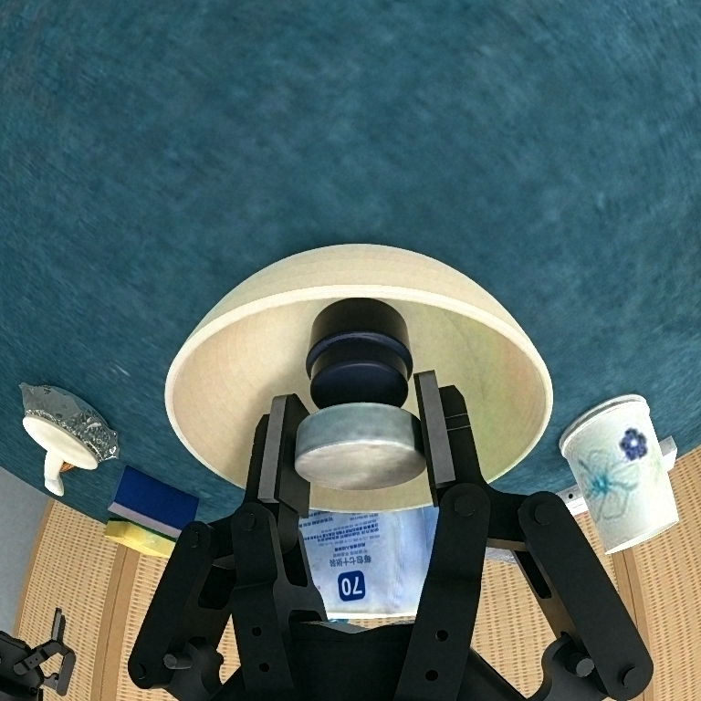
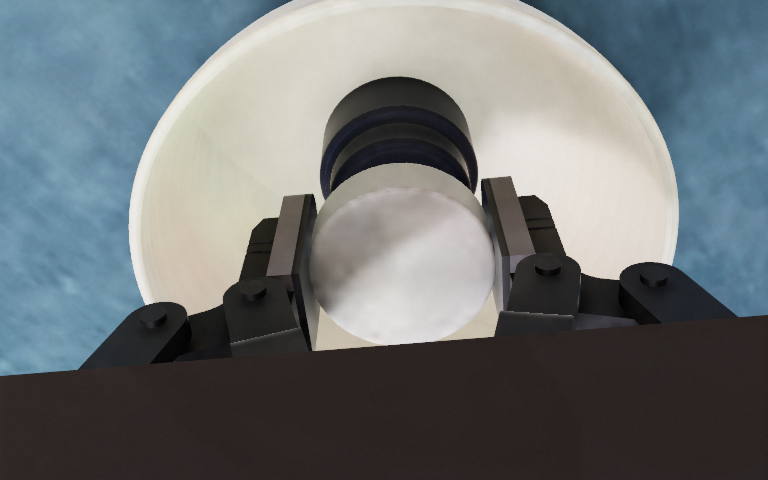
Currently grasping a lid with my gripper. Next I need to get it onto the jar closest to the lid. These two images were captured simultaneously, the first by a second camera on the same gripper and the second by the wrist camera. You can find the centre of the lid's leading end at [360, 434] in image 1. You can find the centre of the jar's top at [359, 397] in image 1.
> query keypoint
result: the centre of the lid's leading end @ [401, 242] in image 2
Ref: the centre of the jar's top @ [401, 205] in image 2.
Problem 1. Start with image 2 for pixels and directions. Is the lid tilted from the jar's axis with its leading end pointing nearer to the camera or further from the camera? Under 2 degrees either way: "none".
Further
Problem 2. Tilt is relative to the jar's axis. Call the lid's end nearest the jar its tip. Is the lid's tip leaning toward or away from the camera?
It's leaning away from the camera.
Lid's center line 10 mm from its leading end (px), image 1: [361, 463]
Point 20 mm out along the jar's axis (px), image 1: [358, 448]
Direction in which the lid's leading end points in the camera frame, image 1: [-0.01, -0.75, 0.66]
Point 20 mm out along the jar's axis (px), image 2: [404, 253]
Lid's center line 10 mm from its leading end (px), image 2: [402, 265]
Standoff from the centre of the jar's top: 15.3 mm
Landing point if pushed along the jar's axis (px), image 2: [398, 206]
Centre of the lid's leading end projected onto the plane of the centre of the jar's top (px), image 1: [360, 397]
